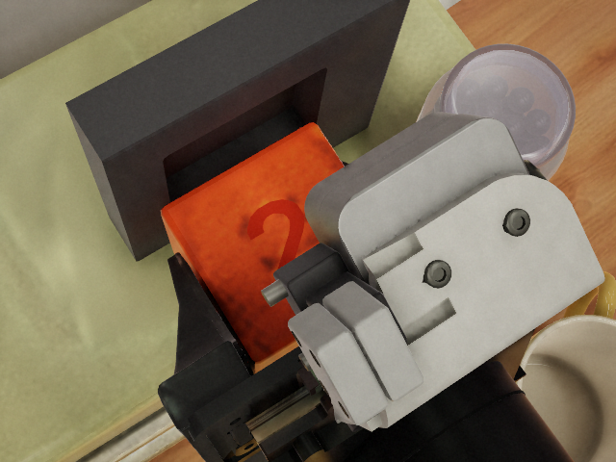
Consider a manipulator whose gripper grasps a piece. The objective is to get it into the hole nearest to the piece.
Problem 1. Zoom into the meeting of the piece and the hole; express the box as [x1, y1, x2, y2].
[30, 0, 360, 330]
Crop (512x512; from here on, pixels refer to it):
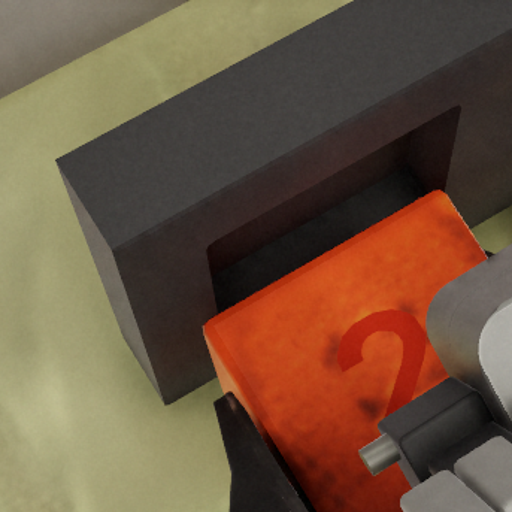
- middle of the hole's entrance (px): (334, 228)
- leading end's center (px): (322, 289)
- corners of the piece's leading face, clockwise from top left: (198, 320), (439, 182), (424, 264), (219, 383)
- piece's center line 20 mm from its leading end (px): (366, 360)
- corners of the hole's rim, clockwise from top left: (205, 246), (462, 101), (439, 214), (222, 339)
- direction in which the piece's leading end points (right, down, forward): [-0.53, -0.83, 0.17]
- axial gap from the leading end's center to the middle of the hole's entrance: 8.0 mm
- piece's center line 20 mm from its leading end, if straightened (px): (367, 359)
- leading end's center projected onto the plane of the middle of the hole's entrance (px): (304, 262)

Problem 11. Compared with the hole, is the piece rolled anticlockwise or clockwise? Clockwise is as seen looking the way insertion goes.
anticlockwise

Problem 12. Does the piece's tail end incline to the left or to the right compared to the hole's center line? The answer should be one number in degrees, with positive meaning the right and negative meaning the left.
-1

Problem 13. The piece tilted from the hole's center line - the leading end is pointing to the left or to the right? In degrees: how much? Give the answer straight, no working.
1° right

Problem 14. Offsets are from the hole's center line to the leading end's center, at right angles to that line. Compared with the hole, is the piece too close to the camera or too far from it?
Too far

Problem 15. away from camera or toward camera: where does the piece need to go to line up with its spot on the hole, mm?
toward camera, 9.1 mm

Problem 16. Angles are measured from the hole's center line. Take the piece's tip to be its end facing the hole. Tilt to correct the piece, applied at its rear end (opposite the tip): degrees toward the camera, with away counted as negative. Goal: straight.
2°

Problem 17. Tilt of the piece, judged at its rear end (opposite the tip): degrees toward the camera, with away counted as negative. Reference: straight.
-2°
